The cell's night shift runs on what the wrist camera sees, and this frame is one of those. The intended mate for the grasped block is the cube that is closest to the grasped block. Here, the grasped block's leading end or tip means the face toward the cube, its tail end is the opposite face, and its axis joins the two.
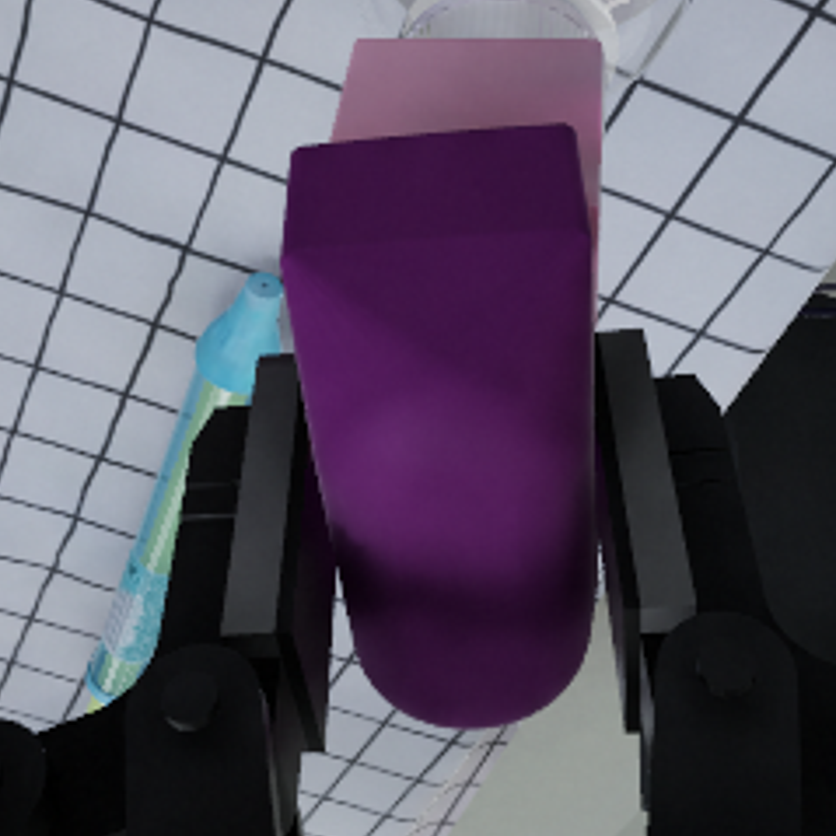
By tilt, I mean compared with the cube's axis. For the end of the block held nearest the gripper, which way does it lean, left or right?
right
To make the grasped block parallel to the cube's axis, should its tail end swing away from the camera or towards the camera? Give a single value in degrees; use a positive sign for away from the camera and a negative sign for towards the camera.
0
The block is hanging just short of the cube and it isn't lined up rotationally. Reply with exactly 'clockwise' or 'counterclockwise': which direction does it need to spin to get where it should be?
clockwise
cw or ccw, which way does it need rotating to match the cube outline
cw
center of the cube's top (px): (459, 314)
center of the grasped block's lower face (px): (453, 328)
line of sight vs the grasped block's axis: 47°
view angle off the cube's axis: 46°
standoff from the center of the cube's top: 2.2 mm
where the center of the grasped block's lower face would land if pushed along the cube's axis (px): (454, 315)
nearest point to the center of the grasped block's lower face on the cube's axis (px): (458, 327)
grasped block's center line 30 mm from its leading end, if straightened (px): (430, 536)
